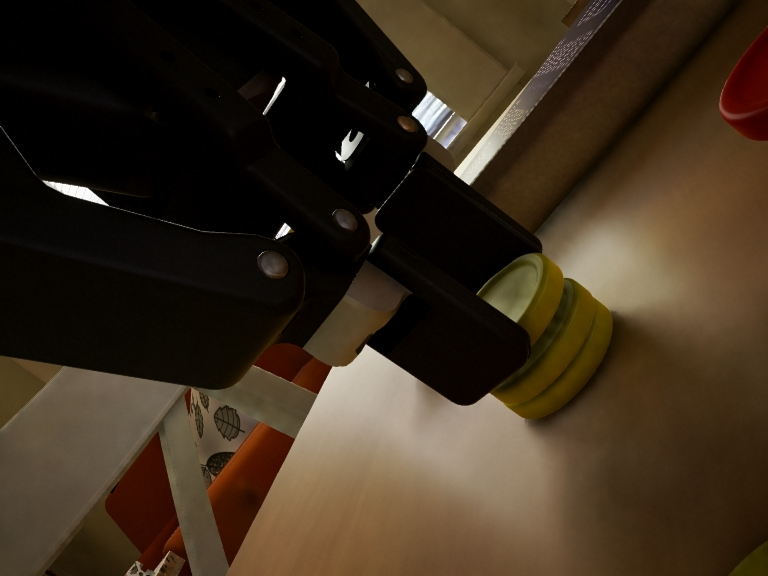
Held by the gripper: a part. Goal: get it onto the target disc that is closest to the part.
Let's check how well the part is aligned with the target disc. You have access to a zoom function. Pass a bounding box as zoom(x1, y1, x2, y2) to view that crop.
zoom(410, 180, 650, 420)
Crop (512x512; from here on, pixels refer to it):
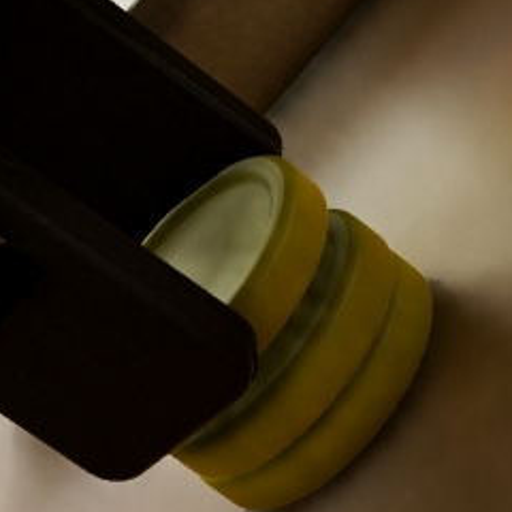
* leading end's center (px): (219, 302)
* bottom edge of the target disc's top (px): (154, 443)
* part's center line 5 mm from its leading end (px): (184, 275)
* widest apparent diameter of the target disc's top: 302 px
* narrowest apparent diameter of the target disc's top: 109 px
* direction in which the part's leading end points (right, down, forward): [0.78, 0.59, 0.21]
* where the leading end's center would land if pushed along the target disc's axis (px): (246, 323)

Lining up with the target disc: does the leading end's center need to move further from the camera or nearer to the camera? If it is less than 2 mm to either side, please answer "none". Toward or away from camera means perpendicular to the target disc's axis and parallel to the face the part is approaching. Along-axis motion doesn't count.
none

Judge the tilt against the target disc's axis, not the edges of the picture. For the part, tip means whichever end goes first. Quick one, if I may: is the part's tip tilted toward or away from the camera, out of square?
Away

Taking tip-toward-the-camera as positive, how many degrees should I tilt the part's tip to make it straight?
5 degrees
